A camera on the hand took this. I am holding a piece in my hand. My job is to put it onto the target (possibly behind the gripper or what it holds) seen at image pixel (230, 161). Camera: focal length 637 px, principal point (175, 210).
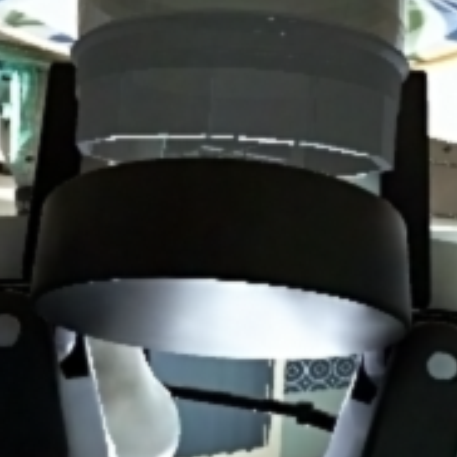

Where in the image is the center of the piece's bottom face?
(220, 234)
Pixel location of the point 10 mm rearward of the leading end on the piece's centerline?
(215, 302)
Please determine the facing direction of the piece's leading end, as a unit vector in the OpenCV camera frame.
[0.09, -0.92, 0.37]
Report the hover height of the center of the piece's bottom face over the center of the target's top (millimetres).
10.5 mm
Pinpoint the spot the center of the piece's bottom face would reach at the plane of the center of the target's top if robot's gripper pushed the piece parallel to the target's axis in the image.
(225, 161)
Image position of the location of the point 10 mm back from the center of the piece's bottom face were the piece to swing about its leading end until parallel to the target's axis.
(215, 303)
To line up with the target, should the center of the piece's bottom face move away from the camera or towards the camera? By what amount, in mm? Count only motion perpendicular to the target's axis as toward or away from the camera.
Hard to tell from this view: somewhere between 7.0 mm towards and 6.0 mm away. I'd look again from closer, or from another side.
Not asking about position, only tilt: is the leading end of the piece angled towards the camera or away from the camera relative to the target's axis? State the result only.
Away
